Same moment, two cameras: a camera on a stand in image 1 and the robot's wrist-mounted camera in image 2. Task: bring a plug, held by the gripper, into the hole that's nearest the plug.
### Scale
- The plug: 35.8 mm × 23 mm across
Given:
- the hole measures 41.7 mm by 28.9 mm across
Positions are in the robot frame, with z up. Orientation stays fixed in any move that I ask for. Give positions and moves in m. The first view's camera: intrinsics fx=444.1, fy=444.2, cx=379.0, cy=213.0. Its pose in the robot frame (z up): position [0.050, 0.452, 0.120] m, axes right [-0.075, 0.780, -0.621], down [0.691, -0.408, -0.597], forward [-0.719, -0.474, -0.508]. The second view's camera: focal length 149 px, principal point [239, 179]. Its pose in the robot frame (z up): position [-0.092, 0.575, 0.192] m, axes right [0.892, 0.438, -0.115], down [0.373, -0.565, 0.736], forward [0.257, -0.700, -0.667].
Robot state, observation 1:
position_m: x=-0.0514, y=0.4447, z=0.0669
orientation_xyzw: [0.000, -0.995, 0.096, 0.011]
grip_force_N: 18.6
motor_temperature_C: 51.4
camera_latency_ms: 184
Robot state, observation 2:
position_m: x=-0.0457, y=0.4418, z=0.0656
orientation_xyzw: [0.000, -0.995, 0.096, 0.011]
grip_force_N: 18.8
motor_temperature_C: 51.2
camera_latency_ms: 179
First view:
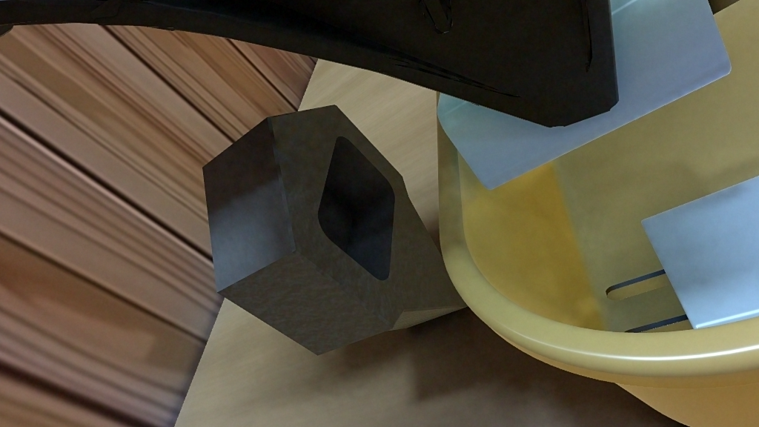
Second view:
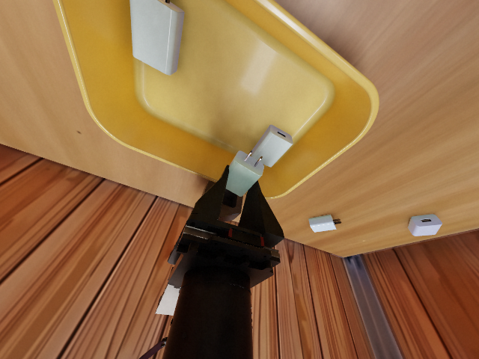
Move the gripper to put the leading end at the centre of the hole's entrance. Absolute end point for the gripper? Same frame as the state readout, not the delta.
x=-0.0439, y=0.4046, z=0.0610
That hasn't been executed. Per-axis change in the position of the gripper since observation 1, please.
x=0.0057, y=-0.0029, z=-0.0013
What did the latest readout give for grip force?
18.8 N
